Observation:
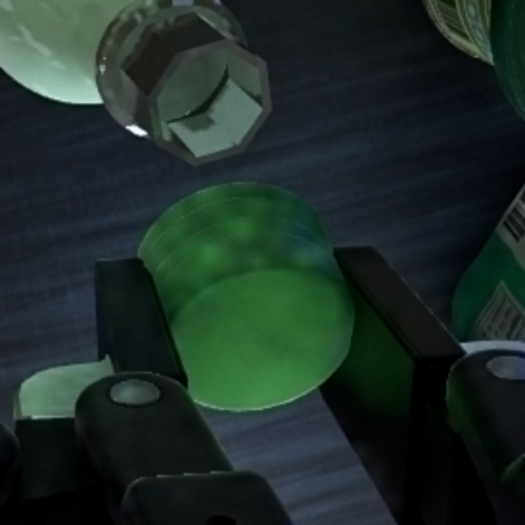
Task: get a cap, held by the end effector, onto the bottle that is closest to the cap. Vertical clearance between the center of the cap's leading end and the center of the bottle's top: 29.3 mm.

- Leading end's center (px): [228, 253]
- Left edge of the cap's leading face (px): [135, 253]
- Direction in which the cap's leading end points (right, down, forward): [-0.07, -0.62, 0.78]
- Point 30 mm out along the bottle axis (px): [290, 182]
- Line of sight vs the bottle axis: 30 degrees
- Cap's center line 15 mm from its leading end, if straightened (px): [272, 307]
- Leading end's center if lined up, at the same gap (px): [287, 179]
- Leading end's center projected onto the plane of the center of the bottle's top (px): [159, 168]
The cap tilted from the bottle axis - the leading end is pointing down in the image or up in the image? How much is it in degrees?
Up, 11 degrees
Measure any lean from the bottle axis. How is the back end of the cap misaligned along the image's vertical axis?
Tilted down
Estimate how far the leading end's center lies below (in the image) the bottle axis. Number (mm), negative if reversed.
10.1
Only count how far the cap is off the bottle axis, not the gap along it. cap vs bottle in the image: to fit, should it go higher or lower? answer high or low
high
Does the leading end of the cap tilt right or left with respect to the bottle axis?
Right
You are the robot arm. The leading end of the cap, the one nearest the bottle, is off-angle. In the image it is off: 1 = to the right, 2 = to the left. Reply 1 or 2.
1
